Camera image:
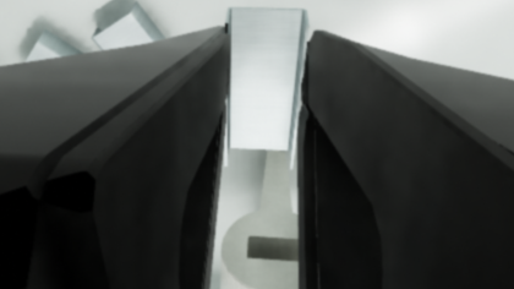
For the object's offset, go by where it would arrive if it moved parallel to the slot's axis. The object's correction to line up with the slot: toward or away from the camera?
Away

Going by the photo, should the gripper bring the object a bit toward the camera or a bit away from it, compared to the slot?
A bit away from the camera, 2.3 mm.

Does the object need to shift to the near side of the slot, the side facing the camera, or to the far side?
far

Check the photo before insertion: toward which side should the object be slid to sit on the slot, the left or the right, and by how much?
The right, 5.7 mm

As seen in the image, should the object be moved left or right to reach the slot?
Right

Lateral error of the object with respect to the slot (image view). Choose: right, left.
Left
